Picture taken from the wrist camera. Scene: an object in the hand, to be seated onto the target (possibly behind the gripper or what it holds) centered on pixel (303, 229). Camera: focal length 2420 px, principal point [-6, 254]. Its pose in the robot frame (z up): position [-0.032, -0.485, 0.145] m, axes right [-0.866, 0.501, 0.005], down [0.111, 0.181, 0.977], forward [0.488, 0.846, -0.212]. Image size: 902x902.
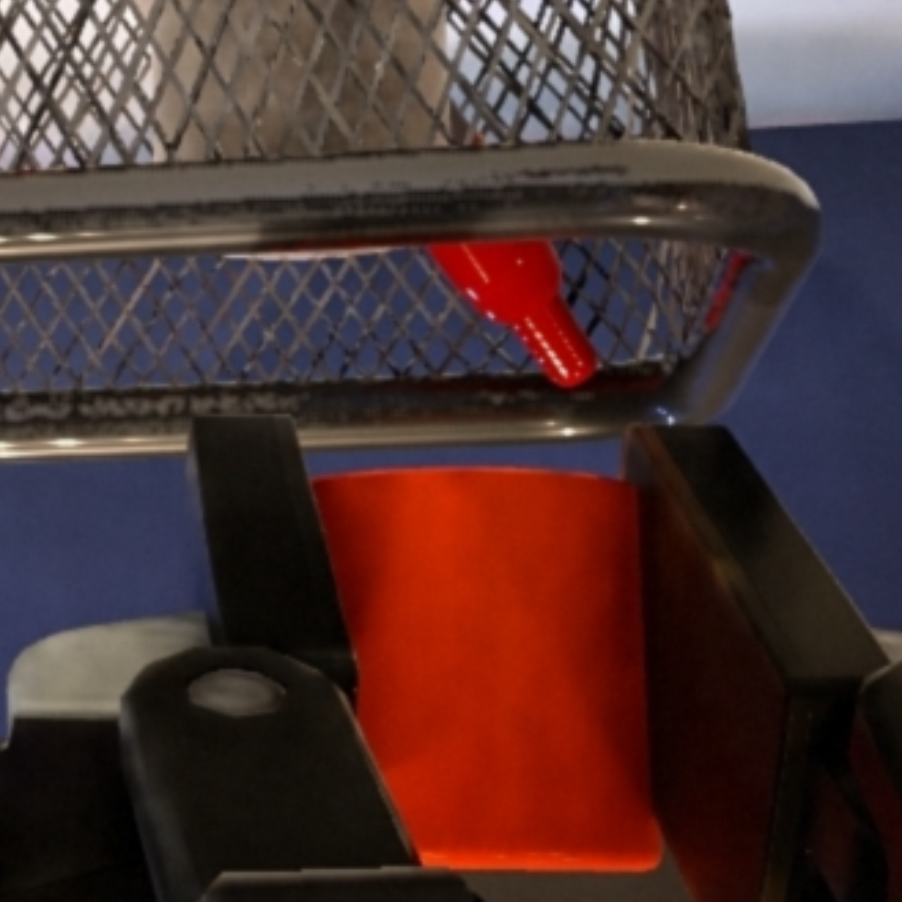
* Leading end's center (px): [446, 497]
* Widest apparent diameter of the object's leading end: 393 px
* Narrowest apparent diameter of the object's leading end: 56 px
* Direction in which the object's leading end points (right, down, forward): [0.01, -0.97, 0.24]
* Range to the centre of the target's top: 19.4 cm
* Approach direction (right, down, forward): [-0.01, -0.98, 0.21]
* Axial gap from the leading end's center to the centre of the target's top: 23 mm
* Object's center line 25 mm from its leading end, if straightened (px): [462, 864]
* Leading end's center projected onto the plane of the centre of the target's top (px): [431, 172]

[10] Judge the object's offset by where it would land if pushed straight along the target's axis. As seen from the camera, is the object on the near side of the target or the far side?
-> near

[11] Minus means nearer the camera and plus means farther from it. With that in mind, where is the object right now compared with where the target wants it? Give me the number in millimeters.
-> -17 mm

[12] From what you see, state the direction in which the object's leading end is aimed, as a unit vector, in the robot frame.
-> [0.00, 0.03, -1.00]

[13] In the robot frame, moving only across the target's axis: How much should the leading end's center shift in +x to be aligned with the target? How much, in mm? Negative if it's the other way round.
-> 15

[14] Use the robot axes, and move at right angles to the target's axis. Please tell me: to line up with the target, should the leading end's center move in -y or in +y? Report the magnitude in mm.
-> +y, 13 mm

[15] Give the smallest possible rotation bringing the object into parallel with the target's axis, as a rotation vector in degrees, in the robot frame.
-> [-2, 0, 0]

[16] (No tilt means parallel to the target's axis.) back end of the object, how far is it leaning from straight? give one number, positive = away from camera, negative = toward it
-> -1.8°

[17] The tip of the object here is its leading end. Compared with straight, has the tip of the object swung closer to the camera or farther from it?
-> farther

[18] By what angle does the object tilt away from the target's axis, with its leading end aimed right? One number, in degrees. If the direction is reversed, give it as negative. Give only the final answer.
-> 0.6

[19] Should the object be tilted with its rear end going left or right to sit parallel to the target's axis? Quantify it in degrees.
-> Right, 0.6°

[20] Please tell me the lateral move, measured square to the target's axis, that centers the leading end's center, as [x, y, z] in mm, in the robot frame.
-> [15.2, 12.5, 0.0]
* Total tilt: 2.0°
